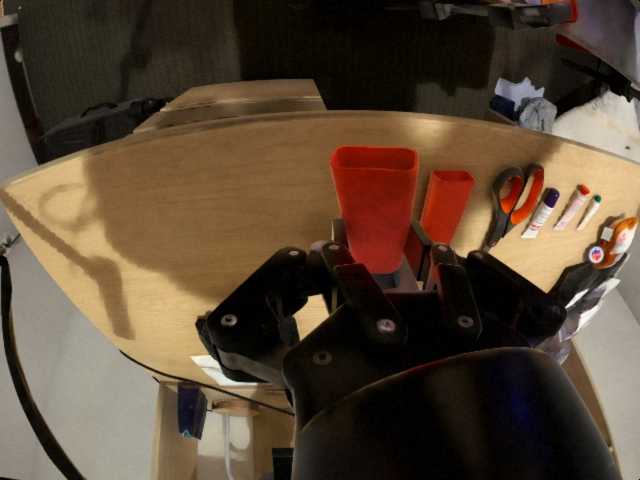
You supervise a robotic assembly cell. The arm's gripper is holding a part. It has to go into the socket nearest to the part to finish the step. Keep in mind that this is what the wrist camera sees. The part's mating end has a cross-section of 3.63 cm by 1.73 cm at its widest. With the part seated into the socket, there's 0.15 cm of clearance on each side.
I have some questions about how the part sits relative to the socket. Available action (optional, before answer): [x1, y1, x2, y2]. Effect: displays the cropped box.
[280, 120, 490, 330]
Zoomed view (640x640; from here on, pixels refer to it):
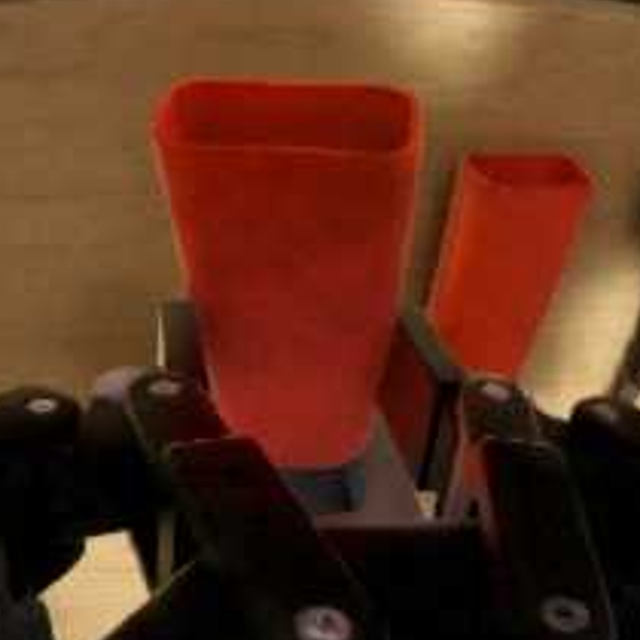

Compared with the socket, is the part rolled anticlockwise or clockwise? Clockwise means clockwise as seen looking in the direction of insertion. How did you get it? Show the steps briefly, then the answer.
Across its leading end, its midline runs from (260, 440) to (335, 448)
Matched to the socket, that would run from (260, 452) to (334, 436)
So it's rolled about 20° clockwise
Answer: Clockwise

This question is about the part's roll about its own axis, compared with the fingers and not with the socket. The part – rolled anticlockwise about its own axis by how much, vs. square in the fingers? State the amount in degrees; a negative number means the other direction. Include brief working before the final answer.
Across its leading end, its midline runs from (260, 440) to (335, 448)
Square in the fingers, that would run from (260, 447) to (335, 441)
So it's rolled about 11° clockwise
Answer: -11

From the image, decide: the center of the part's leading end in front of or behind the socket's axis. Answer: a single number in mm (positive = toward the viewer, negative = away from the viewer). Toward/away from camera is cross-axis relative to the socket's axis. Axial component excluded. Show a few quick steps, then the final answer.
Leading end at (298, 444), socket at (289, 485)
Gap along the axis ≈ 2.7 mm
Pushed straight in, it lands at (296, 449)
Its miss has a component of 36.1 px away from the viewer
Scale that way ≈ 3.46 px/mm
Offset = 36.1 / 3.46 = 10.4 mm
Answer: -10.4

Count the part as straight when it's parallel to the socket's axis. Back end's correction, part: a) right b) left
a

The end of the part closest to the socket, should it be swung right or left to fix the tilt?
It should be swung left.

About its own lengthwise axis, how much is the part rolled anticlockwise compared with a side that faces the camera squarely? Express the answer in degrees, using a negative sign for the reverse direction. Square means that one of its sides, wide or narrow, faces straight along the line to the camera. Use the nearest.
-7

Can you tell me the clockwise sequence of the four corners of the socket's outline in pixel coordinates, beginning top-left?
(206, 462), (353, 438), (373, 507), (220, 534)

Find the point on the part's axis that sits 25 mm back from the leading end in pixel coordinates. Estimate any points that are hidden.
(297, 391)

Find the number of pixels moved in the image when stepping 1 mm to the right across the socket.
3.9

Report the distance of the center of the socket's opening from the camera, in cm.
21.3 cm

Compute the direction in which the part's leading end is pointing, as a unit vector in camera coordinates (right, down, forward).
[0.18, 0.57, 0.80]

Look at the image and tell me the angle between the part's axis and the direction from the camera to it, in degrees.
29 deg

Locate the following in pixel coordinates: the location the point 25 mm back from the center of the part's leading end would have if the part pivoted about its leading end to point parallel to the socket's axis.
(308, 391)
